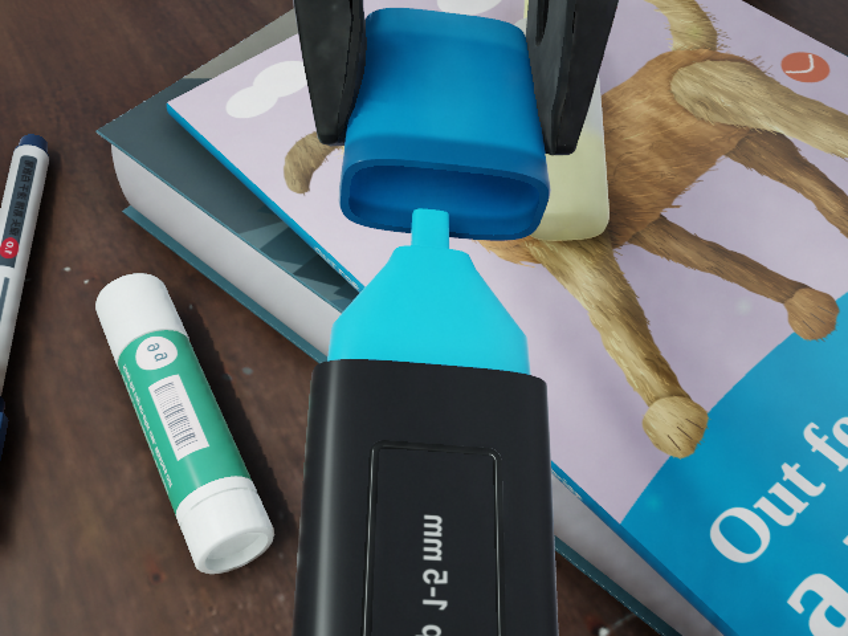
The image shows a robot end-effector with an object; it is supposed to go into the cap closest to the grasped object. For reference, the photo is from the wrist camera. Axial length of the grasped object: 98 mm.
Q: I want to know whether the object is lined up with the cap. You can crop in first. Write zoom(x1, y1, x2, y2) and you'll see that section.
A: zoom(190, 110, 570, 490)
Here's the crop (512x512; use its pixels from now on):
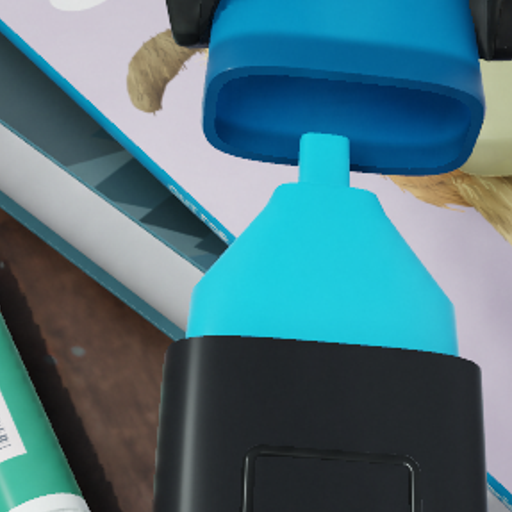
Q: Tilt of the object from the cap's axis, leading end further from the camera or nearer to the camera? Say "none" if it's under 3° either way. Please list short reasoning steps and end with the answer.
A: Leading end at (324, 133)
30 mm back along its center line: (319, 425)
If it were straight, that would be at (322, 404)
The difference has a component of 23.8 px further from the camera
At about 6.05 px/mm, that's 23.8 / 6.05 = 3.9 mm
Its rear end leans asin(3.9 / 30) = 7° that way, so its leading end points nearer to the camera
Answer: Nearer
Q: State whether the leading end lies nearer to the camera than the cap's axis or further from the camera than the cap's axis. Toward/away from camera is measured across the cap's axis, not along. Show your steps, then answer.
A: Leading end at (324, 133), cap at (342, 123)
Gap along the axis ≈ 0.7 mm
Pushed straight in, it lands at (324, 128)
Its miss has a component of 5.0 px further from the camera
Scale that way ≈ 7.18 px/mm
Offset = 5.0 / 7.18 = 0.7 mm
Answer: Further
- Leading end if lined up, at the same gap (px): (342, 128)
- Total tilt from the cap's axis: 8°
